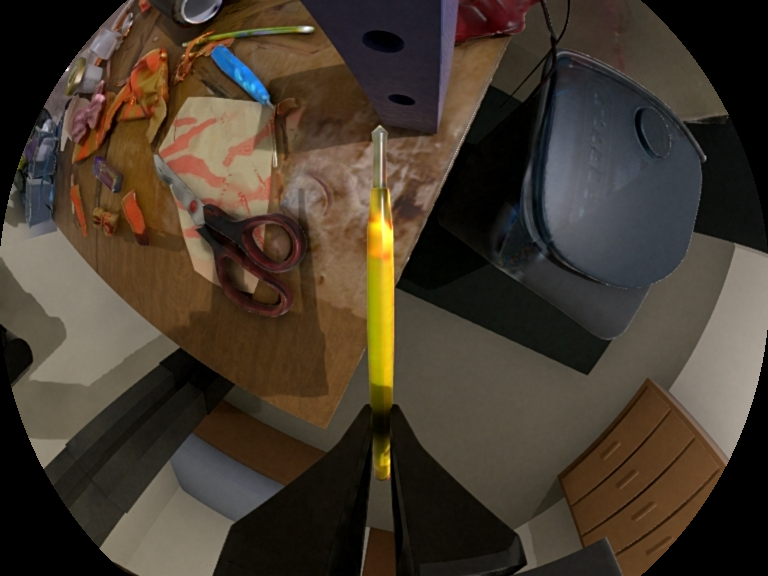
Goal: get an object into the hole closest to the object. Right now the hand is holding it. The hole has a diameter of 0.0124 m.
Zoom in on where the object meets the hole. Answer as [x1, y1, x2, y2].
[280, 0, 540, 260]
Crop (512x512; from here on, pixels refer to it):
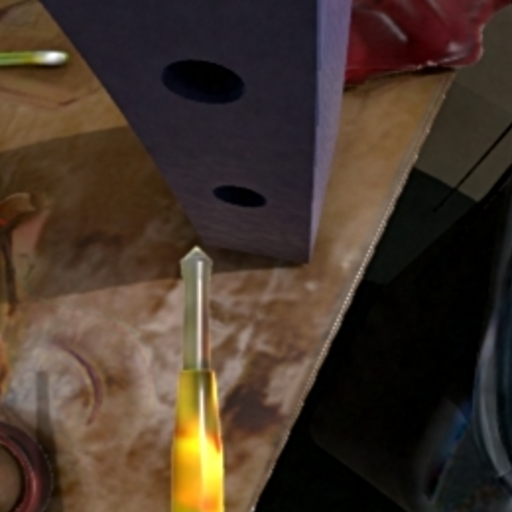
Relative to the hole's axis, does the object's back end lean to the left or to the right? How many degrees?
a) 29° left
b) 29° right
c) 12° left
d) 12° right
d
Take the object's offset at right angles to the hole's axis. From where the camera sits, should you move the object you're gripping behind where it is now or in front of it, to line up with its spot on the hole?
In front
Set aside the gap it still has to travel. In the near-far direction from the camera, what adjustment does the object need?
Move it nearer the camera.
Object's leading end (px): (196, 246)
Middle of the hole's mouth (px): (202, 83)
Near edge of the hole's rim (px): (207, 61)
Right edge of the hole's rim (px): (245, 92)
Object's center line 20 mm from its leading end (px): (196, 381)
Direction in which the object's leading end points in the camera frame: [0.00, -0.94, -0.34]
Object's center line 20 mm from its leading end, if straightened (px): (166, 378)
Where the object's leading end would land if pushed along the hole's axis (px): (233, 100)
